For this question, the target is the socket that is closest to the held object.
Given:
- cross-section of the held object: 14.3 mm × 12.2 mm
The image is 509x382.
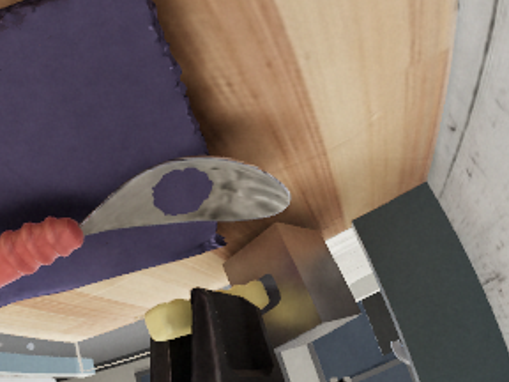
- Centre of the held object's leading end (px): [256, 297]
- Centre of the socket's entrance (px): [262, 295]
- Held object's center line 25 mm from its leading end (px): [216, 307]
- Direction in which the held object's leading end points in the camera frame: [0.72, 0.04, 0.69]
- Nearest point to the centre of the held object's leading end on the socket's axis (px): [260, 295]
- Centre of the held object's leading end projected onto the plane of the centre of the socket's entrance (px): [258, 297]
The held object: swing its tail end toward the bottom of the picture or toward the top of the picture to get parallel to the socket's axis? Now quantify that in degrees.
8 degrees up
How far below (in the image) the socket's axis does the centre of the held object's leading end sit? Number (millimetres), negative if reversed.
0.5
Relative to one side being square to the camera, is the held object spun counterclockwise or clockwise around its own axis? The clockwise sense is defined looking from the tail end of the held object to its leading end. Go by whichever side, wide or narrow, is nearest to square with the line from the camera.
Counterclockwise
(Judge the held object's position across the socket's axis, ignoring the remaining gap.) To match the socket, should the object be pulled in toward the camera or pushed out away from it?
Pulled in
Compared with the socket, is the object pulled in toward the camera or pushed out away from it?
Pushed out
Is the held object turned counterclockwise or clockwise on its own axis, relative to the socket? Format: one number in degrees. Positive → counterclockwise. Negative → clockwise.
-2
